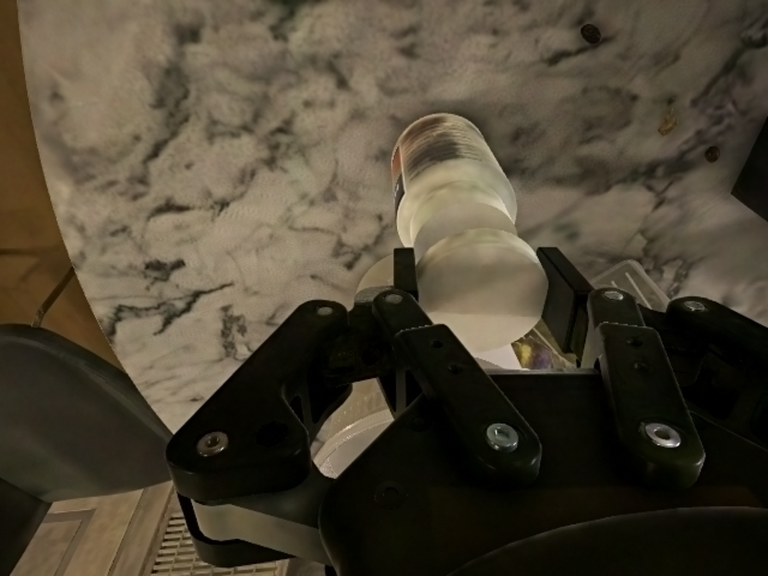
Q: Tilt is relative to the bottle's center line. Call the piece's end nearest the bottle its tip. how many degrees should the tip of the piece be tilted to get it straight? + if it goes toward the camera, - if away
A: +1.6°

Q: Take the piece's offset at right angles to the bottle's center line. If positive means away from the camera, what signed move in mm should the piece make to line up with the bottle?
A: -3.0 mm
